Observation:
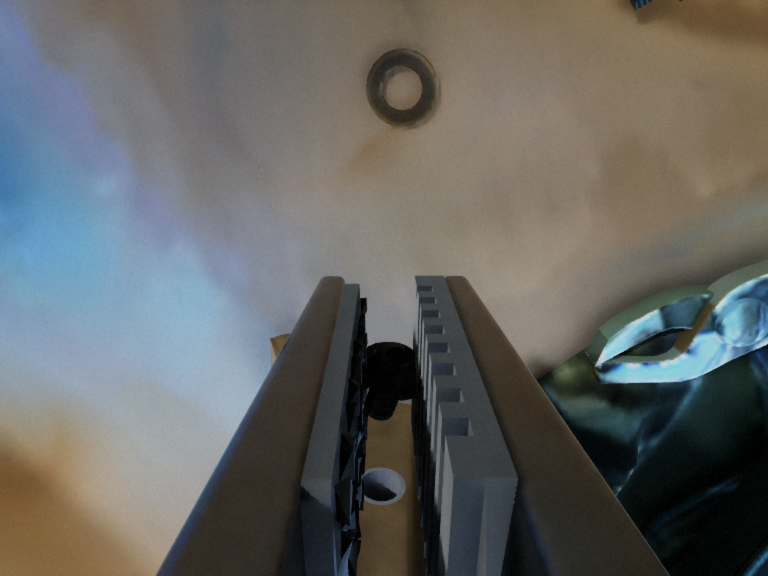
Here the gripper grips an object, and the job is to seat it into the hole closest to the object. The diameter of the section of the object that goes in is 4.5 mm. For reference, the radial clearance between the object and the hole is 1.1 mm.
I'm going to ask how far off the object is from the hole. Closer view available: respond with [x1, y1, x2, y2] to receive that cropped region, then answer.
[250, 266, 560, 576]
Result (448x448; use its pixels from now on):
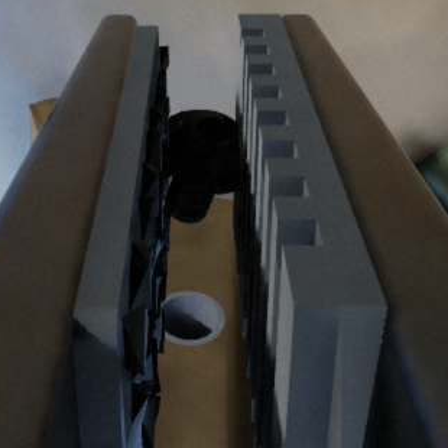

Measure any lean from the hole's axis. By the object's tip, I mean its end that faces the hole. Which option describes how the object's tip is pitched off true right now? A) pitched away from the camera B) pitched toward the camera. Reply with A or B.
A

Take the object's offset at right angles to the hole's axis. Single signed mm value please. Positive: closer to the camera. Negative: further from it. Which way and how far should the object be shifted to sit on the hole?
-1.8

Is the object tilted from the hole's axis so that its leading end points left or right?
Left

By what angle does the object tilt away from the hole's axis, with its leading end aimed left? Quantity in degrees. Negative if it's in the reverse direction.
12

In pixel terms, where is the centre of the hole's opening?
[188, 316]

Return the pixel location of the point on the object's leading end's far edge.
[187, 190]

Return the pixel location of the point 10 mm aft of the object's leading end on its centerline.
[210, 141]

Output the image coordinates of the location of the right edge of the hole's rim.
[218, 318]

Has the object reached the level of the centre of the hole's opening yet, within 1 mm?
No

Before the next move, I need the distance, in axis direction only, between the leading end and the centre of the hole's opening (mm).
15.9

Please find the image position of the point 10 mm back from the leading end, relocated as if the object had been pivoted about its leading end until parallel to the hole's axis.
[189, 120]

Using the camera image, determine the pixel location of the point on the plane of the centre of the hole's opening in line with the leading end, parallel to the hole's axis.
[178, 328]

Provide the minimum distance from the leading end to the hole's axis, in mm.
2.1
